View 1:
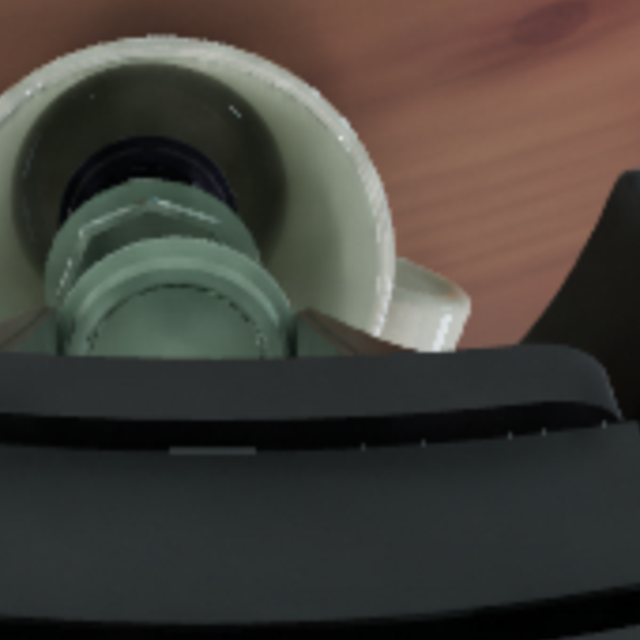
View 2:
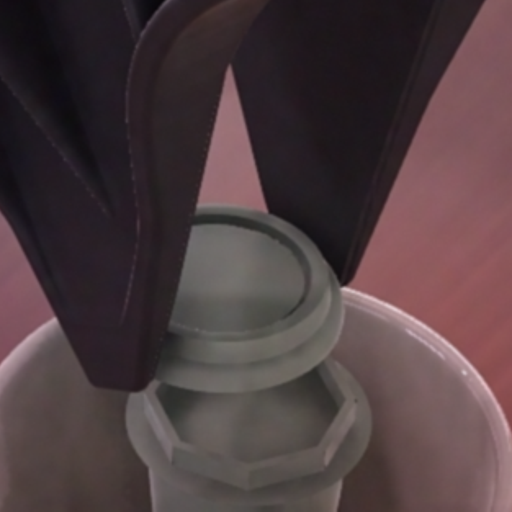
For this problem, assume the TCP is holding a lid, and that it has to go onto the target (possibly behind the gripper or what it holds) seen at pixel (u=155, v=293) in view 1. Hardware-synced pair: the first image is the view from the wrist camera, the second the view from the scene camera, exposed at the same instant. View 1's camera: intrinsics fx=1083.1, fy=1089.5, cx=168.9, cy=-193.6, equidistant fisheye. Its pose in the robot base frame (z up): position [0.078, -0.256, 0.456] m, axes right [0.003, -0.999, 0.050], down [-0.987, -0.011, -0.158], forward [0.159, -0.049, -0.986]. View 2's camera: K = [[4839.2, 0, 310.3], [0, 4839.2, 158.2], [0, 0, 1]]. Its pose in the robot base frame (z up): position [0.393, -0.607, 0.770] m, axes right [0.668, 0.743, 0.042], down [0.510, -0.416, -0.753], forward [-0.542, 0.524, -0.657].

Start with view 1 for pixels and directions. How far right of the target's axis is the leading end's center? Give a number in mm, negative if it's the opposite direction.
2

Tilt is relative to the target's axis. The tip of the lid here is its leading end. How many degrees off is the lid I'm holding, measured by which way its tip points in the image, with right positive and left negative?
3°

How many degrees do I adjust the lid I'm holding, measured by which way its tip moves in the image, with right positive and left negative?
-3°

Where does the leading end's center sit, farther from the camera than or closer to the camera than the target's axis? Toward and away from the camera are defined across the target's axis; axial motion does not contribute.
farther

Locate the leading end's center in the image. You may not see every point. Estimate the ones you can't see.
(176, 351)

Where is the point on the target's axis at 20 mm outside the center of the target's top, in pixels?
(160, 332)

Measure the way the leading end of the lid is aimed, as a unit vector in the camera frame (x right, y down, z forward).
[0.00, 0.14, 0.99]

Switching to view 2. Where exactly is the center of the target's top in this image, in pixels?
(249, 396)

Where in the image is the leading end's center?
(217, 310)

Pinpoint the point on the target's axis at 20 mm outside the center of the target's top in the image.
(254, 293)

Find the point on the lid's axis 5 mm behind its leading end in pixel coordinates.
(219, 283)

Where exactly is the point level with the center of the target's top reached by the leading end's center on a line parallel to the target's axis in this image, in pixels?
(214, 385)

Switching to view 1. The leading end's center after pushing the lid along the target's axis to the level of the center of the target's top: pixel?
(170, 321)
